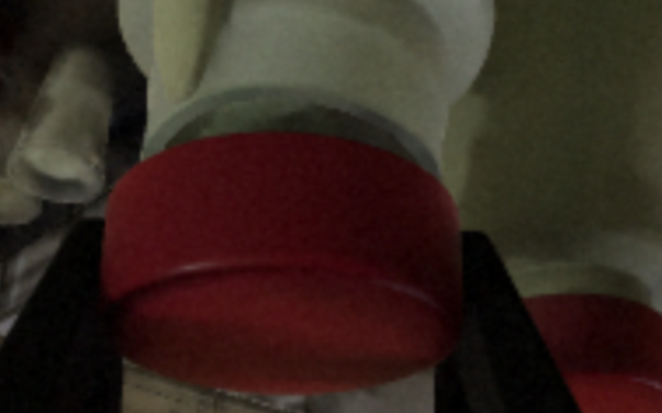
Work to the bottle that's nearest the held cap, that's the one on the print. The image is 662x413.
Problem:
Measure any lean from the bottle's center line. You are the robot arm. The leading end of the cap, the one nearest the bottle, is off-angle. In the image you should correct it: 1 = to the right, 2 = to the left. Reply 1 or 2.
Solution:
1

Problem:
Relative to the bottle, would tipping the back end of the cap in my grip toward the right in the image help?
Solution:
No

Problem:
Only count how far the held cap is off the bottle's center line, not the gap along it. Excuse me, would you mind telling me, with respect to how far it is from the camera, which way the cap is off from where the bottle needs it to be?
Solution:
Too far from the camera

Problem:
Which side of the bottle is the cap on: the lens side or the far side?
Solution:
the far side

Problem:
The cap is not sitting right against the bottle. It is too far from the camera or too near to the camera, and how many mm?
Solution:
Too far from the camera, by 1.8 mm.

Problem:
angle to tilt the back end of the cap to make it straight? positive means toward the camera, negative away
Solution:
+3°
